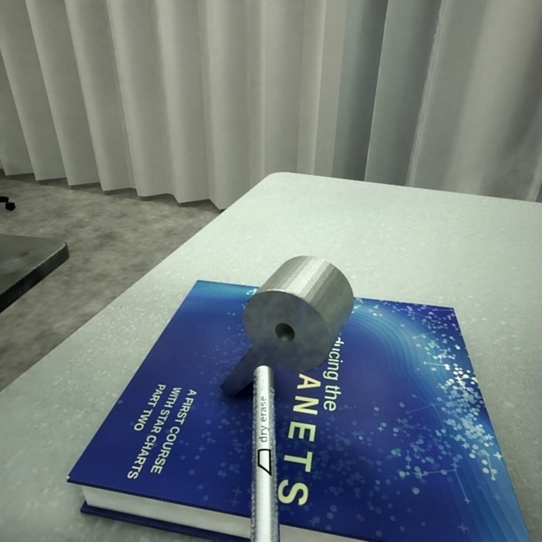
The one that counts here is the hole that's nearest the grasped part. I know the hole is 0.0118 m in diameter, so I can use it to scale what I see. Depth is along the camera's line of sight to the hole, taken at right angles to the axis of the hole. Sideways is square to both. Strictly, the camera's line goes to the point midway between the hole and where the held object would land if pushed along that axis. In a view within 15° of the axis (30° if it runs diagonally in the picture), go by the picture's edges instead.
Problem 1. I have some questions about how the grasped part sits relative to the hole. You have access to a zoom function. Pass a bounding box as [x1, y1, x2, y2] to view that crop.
[210, 290, 340, 420]
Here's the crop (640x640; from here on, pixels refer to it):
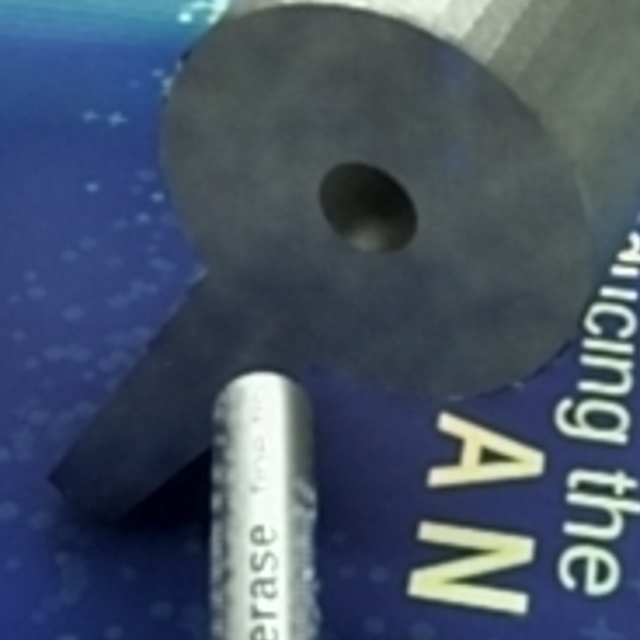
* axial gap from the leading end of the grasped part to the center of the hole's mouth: 27.5 mm
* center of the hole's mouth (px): (367, 208)

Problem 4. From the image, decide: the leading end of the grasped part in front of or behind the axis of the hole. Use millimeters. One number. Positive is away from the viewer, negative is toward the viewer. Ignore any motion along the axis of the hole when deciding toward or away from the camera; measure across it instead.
+4.1

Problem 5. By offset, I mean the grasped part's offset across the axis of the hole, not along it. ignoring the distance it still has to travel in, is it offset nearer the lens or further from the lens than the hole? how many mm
further from the lens, 4.1 mm
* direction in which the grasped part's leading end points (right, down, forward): [-0.02, -0.50, 0.87]
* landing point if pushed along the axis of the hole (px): (374, 247)
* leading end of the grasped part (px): (263, 405)

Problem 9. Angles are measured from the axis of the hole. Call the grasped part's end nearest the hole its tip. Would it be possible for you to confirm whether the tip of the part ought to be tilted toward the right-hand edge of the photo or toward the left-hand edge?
It ought to be tilted toward the right-hand edge.
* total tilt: 27°
